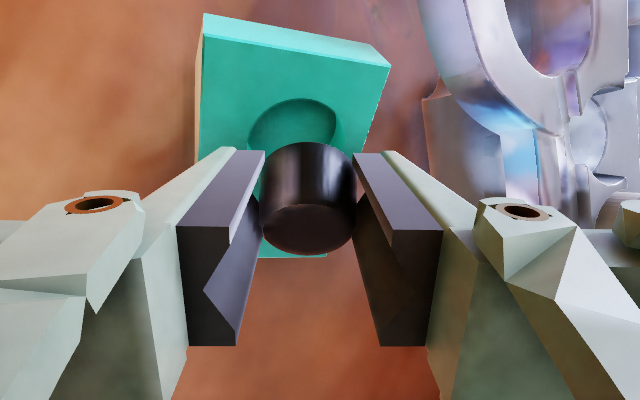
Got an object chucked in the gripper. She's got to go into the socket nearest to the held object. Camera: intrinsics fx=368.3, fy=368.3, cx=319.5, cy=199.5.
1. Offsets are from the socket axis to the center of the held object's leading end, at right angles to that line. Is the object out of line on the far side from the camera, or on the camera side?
On the far side from the camera, 2.1 mm.

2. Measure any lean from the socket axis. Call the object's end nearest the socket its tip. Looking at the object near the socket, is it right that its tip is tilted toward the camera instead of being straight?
Yes

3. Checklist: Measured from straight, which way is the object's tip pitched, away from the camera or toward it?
The tip is pitched 6° toward the camera.

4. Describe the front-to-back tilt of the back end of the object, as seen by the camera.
Leaning away from the camera

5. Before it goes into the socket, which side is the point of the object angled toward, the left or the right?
It's angled toward the right.
